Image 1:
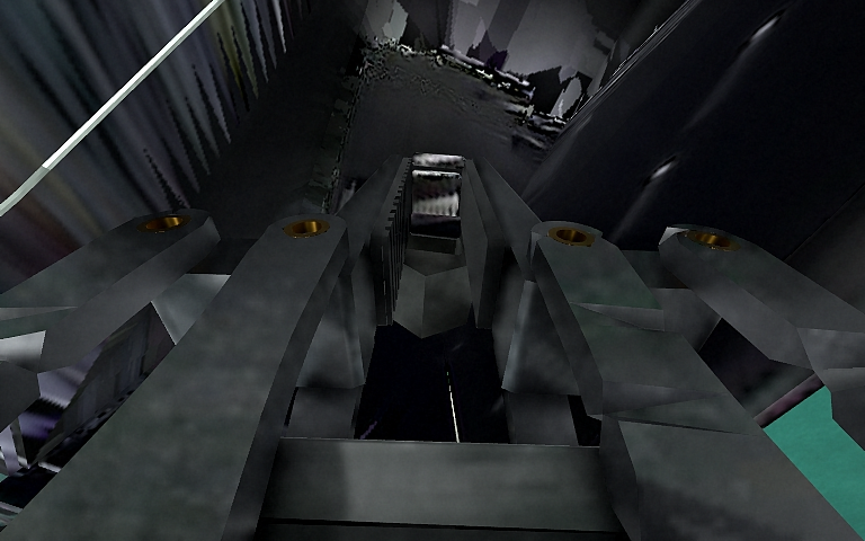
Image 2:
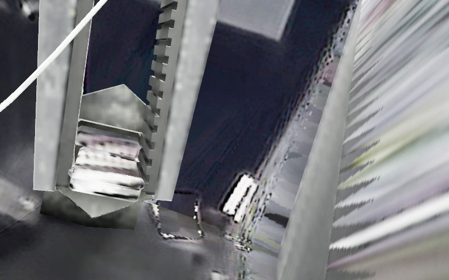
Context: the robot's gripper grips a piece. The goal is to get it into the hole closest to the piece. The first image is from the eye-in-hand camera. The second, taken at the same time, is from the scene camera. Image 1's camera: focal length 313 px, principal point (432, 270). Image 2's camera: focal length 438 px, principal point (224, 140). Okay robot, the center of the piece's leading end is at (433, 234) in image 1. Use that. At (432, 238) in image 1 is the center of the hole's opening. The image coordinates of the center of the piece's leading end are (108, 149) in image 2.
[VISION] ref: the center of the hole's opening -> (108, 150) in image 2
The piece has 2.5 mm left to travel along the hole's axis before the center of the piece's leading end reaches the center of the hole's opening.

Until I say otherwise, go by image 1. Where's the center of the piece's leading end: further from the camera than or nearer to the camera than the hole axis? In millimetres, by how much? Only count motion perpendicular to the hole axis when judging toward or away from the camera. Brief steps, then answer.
Leading end at (433, 234), hole at (432, 238)
Gap along the axis ≈ 2.5 mm
Pushed straight in, it lands at (433, 239)
Its miss has a component of 0.6 px nearer to the camera
Scale that way ≈ 1.62 px/mm
Offset = 0.6 / 1.62 = 0.4 mm
Answer: 0.4 mm nearer
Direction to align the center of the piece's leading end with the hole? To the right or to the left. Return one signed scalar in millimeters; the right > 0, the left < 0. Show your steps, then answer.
Leading end at (433, 234), hole at (432, 238)
Gap along the axis ≈ 2.5 mm
Pushed straight in, it lands at (433, 239)
Its miss has a component of 0.4 px to the right
Scale that way ≈ 2.64 px/mm
Offset = 0.4 / 2.64 = 0.2 mm
Answer: -0.2
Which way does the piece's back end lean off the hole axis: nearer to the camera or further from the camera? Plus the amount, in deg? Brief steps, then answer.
If it were straight, the piece would be seen about 53° from end-on
It's seen about 70° from end-on
Its back end leans 70 - 53 = 17° further from the camera, so its leading end points nearer to the camera
Answer: 17° further
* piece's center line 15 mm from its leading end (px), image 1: (437, 194)
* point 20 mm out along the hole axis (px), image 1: (436, 191)
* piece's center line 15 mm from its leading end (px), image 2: (106, 167)
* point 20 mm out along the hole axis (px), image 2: (109, 153)
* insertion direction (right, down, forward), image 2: [-0.27, -0.01, 0.96]
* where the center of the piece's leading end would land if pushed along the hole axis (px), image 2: (108, 149)
